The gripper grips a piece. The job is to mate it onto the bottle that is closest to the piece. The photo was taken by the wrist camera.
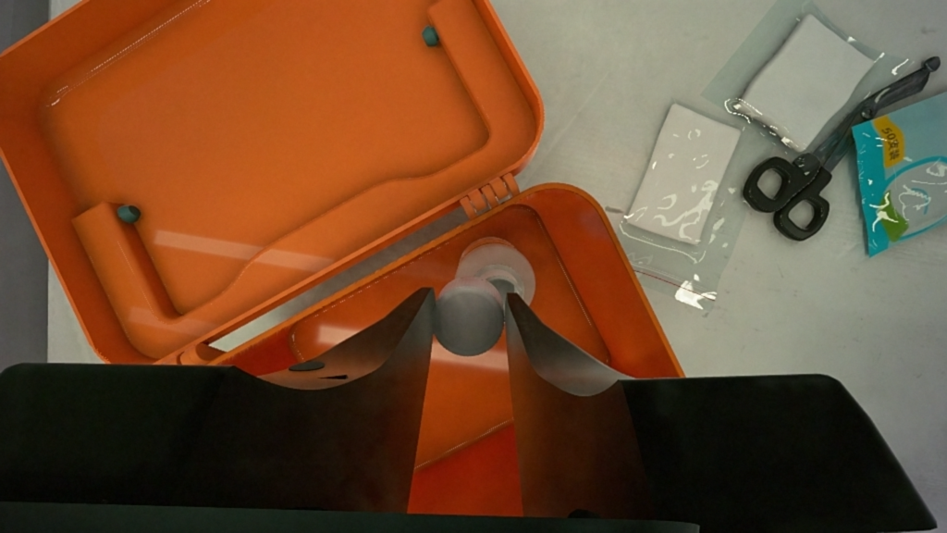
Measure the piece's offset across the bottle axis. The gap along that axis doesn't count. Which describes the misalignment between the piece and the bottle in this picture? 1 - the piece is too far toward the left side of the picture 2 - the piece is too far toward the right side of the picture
1
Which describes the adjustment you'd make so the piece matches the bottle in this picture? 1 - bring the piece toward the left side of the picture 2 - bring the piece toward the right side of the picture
2
